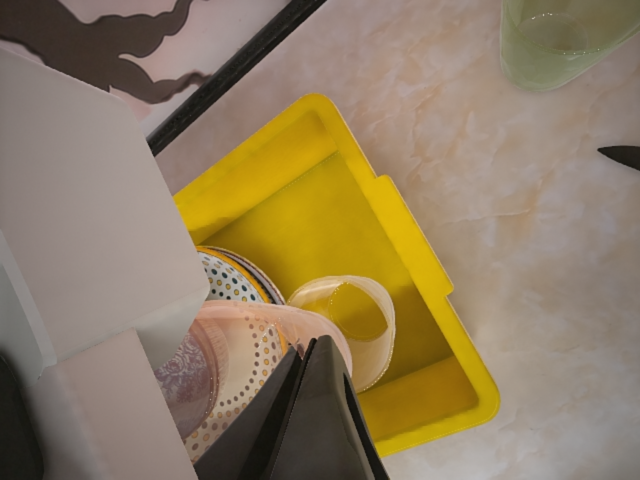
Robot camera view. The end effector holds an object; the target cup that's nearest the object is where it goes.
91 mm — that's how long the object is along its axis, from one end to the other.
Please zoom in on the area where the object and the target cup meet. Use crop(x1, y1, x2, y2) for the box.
crop(210, 130, 560, 480)
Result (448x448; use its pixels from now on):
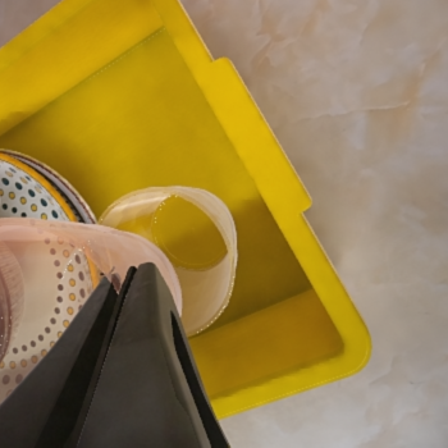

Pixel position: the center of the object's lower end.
(118, 296)

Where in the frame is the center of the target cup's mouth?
(157, 264)

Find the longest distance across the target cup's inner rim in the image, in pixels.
149 px

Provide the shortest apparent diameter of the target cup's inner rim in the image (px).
133 px

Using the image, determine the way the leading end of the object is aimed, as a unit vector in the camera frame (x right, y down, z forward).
[0.31, 0.11, 0.95]

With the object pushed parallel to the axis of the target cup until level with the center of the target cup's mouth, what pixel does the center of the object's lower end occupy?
(145, 272)

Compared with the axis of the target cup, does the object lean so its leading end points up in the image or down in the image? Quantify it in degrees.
Down, 7.7°

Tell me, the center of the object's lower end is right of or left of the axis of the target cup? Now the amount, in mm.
Left, 7.2 mm

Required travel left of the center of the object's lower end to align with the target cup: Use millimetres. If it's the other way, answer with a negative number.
-7.2

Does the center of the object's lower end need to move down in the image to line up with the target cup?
No

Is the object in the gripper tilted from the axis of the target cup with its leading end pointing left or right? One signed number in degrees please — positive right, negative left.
-1.3
